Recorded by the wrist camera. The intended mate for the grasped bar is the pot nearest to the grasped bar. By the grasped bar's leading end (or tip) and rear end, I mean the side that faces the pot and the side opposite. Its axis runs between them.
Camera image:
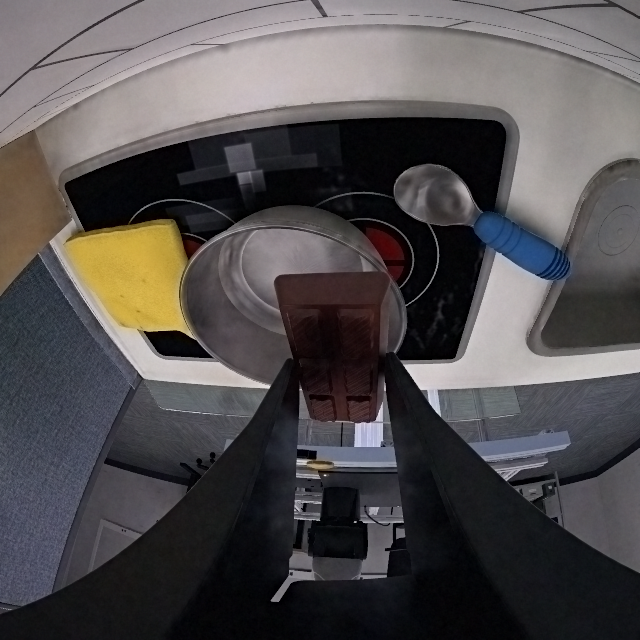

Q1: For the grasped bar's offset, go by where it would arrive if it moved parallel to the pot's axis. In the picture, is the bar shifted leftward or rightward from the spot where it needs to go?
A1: It's shifted rightward.

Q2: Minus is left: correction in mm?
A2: -22.4 mm

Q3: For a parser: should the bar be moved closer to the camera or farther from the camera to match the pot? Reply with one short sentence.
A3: It should be moved farther from the camera.
